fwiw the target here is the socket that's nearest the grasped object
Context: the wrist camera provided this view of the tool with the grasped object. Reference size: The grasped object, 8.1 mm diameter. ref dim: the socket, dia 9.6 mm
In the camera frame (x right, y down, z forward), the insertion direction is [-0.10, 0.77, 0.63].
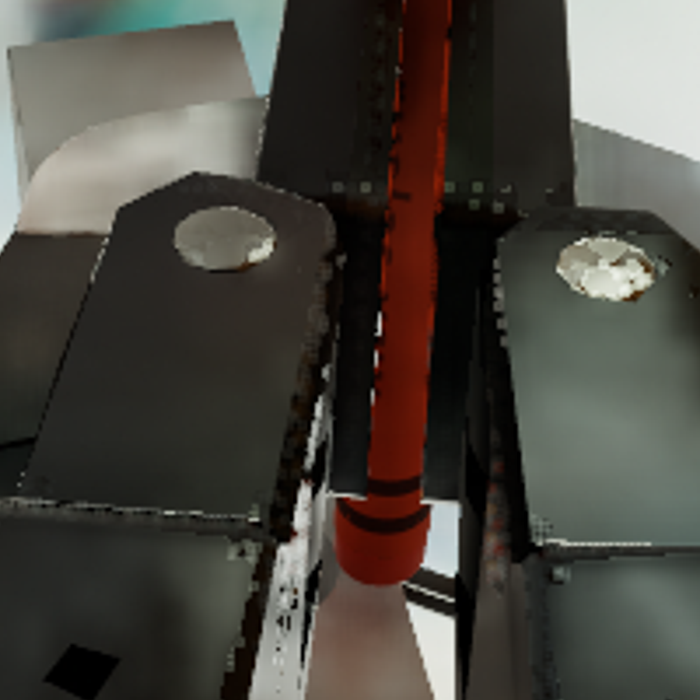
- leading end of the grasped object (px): [379, 552]
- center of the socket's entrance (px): [282, 566]
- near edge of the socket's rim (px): [278, 616]
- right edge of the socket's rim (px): [339, 569]
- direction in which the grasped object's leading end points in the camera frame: [-0.10, 0.83, 0.55]
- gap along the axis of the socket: 2.9 mm
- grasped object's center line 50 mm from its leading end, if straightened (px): [417, 122]
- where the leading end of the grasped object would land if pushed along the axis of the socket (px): [377, 572]

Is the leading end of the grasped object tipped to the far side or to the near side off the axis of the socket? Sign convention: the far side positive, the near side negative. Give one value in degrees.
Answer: -6

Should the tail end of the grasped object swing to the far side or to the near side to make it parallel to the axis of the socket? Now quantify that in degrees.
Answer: near side, 6°

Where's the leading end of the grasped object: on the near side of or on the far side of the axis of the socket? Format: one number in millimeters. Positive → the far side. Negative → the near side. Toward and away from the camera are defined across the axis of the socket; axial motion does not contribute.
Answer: -0.2

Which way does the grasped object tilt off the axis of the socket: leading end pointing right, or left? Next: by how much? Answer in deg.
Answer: 0°

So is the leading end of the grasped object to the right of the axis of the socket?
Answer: yes

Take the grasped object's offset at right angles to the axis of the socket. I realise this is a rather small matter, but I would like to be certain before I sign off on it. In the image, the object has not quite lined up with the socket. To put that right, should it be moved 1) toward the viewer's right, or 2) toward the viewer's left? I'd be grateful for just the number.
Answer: 2
